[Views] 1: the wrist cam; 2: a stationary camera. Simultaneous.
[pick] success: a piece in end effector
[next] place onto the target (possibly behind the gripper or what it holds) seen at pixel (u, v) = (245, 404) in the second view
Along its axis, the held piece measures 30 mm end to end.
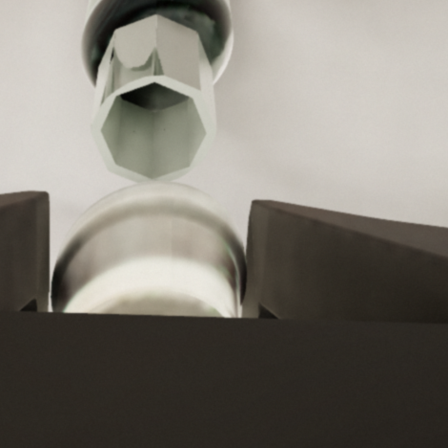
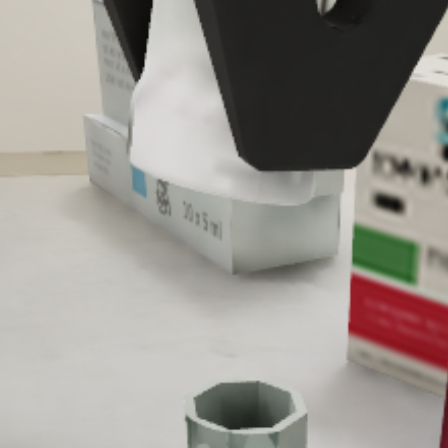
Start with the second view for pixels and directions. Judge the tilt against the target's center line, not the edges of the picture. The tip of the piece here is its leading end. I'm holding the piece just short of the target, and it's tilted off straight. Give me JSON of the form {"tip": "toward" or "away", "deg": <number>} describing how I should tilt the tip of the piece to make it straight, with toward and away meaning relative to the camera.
{"tip": "away", "deg": 5}
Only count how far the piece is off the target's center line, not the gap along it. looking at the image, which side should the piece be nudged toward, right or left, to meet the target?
right
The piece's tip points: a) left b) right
a
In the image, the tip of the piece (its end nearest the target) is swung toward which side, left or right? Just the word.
left
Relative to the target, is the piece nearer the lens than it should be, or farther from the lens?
Nearer
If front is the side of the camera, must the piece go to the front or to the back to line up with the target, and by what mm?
To the back, 1.2 mm.
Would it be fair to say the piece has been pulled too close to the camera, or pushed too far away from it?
pulled
